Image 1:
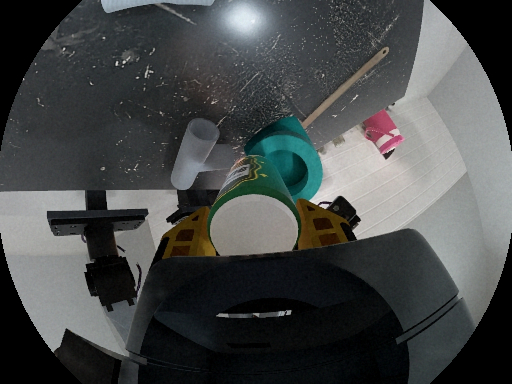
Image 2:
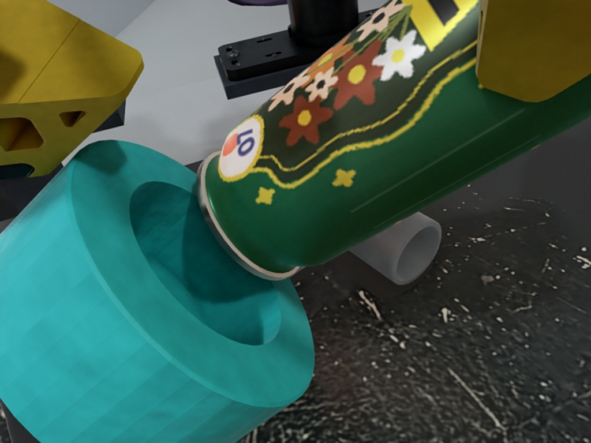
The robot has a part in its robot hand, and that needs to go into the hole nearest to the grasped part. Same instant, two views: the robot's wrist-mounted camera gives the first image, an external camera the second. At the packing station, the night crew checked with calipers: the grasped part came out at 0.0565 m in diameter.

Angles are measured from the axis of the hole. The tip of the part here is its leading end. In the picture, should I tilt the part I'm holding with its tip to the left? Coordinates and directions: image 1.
No

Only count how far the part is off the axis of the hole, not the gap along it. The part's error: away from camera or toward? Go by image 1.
Away from the camera.

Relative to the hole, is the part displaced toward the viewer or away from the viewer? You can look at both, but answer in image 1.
Away from the viewer

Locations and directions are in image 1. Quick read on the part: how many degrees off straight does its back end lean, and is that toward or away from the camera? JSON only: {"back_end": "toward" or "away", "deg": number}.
{"back_end": "toward", "deg": 10.3}

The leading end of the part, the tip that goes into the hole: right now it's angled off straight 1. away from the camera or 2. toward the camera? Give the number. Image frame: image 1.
1

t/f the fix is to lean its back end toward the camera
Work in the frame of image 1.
false

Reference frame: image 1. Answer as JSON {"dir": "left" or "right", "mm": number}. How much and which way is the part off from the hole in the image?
{"dir": "left", "mm": 30.2}

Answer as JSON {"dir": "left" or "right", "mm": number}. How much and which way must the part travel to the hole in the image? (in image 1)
{"dir": "right", "mm": 30.2}

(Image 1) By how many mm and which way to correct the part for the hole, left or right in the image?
30.2 mm right
